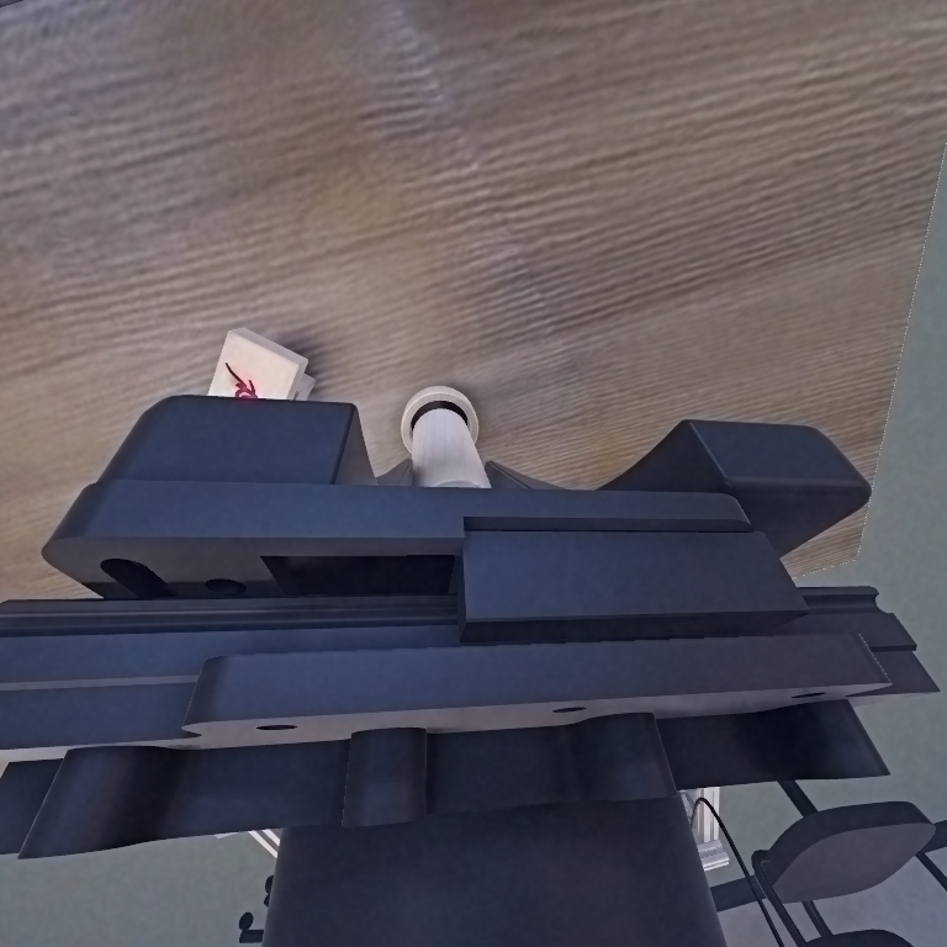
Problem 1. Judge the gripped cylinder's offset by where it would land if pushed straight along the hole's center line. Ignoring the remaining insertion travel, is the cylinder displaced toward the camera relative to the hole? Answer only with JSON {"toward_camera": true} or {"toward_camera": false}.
{"toward_camera": false}

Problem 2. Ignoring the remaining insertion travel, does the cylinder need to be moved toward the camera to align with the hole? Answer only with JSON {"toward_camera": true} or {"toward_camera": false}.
{"toward_camera": true}

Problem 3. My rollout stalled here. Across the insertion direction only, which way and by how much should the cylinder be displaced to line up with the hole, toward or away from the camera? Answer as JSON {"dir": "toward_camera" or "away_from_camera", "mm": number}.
{"dir": "toward_camera", "mm": 2.5}
